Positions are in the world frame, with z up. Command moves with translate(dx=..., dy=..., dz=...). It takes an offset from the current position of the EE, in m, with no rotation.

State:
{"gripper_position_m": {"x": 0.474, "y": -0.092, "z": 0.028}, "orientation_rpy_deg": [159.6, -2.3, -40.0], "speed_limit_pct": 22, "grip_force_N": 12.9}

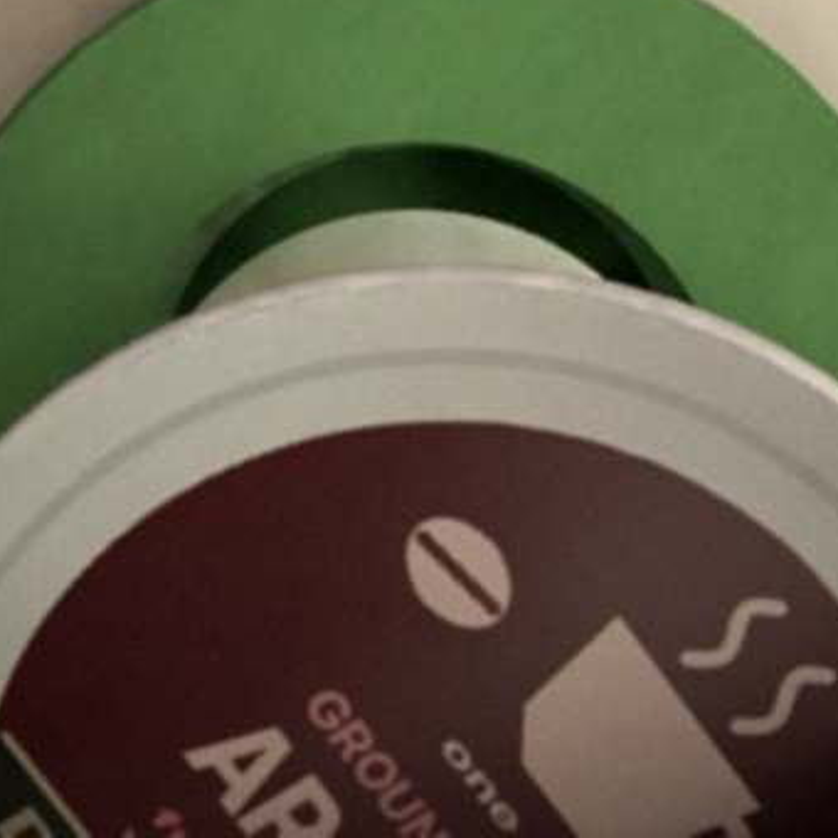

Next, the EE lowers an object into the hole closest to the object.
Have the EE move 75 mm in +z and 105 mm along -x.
translate(dx=-0.105, dy=0.000, dz=0.075)
